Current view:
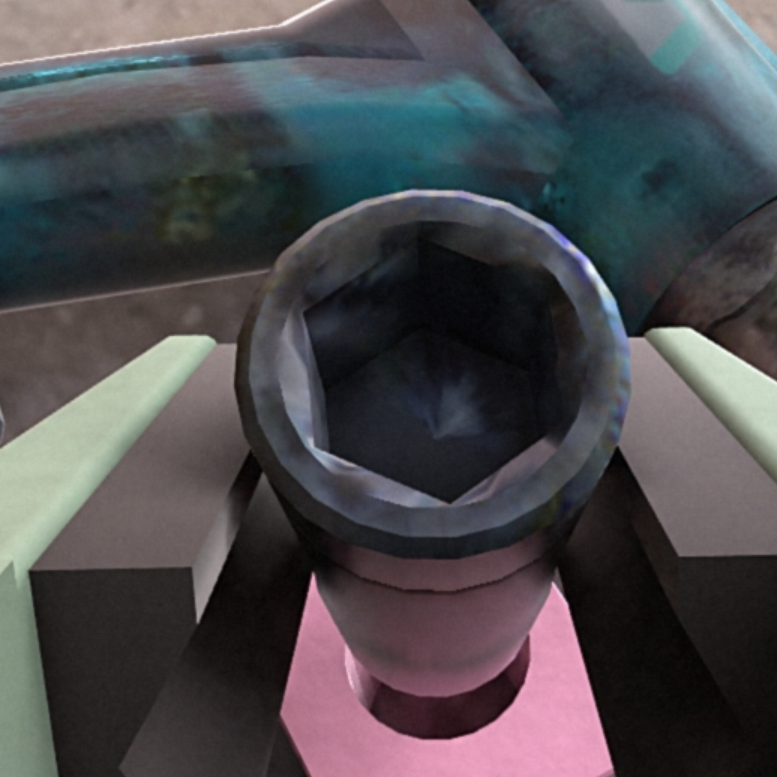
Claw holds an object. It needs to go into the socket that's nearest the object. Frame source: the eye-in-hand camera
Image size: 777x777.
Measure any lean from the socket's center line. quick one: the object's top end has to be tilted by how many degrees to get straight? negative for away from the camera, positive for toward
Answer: -13°
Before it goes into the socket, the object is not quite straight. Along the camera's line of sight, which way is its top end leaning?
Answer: Toward the camera
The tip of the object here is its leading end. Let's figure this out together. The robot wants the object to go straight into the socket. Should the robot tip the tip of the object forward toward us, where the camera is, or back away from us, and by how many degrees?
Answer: Forward toward us, 13 degrees.
